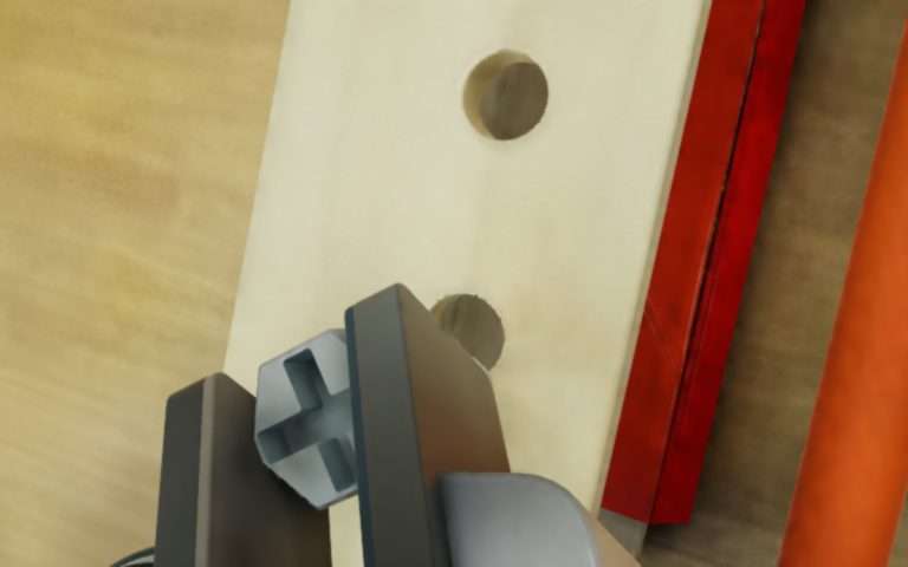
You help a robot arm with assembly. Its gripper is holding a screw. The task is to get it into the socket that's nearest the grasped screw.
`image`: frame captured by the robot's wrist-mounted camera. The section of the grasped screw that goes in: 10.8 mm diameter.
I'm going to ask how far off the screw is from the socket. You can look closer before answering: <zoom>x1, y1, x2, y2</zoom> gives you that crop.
<zoom>370, 247, 690, 567</zoom>
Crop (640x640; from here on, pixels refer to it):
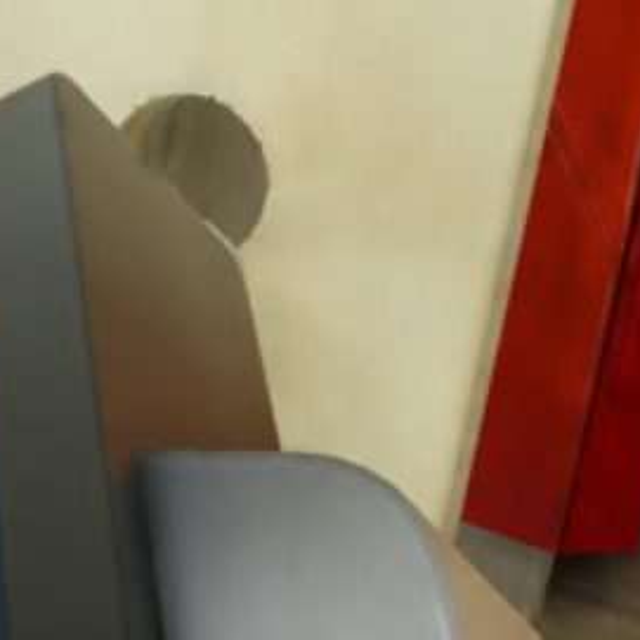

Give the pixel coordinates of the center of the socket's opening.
[183, 180]

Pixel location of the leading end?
[203, 276]

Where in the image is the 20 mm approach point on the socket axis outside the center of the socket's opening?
[97, 201]

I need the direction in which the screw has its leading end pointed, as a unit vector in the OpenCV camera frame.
[0.33, 0.03, 0.94]

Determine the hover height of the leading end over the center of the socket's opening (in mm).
7.7 mm

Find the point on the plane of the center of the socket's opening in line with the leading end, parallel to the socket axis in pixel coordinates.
[232, 264]

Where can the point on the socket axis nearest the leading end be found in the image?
[152, 187]

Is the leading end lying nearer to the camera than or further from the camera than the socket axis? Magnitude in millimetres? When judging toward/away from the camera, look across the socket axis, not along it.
Nearer, 1.8 mm

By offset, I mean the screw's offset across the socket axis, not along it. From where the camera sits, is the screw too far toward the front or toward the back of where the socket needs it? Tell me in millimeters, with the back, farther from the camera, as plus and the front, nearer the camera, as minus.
-1.8 mm
